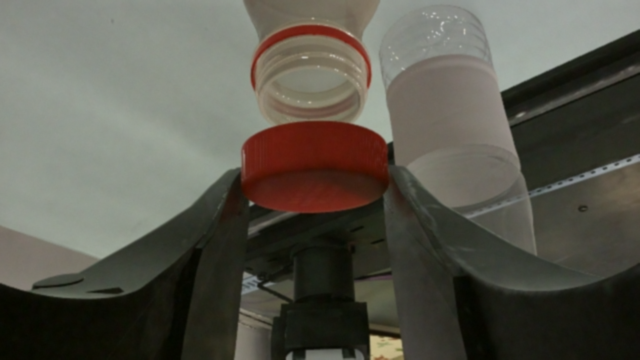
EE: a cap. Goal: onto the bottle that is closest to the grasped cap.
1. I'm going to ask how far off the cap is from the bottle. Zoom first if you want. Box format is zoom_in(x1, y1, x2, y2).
zoom_in(170, 0, 460, 290)
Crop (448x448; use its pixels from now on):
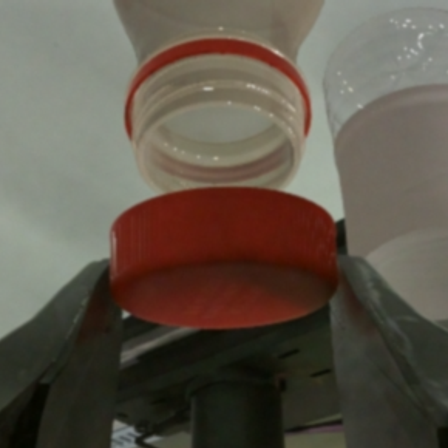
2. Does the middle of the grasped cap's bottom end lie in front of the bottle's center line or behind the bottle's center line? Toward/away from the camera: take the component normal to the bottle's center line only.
In front
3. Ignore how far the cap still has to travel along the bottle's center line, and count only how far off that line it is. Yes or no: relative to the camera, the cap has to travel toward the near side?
No
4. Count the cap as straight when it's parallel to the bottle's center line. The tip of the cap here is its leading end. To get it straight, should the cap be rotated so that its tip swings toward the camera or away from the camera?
Away from the camera
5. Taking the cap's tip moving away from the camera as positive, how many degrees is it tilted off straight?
-13°
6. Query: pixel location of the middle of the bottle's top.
(218,161)
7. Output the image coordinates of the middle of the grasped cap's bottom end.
(222,235)
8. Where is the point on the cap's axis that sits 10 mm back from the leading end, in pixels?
(224,288)
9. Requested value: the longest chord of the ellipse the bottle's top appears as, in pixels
165
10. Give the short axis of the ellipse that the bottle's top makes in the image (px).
110
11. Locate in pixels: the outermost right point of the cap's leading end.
(334,232)
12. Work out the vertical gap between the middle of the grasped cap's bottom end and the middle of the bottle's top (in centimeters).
2.6
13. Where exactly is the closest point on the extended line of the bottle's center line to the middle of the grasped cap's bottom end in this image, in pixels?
(220,267)
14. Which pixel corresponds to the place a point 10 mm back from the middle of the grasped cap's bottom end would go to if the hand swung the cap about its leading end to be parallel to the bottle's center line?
(223,282)
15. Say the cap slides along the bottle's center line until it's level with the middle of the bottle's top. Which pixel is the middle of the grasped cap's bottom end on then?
(220,127)
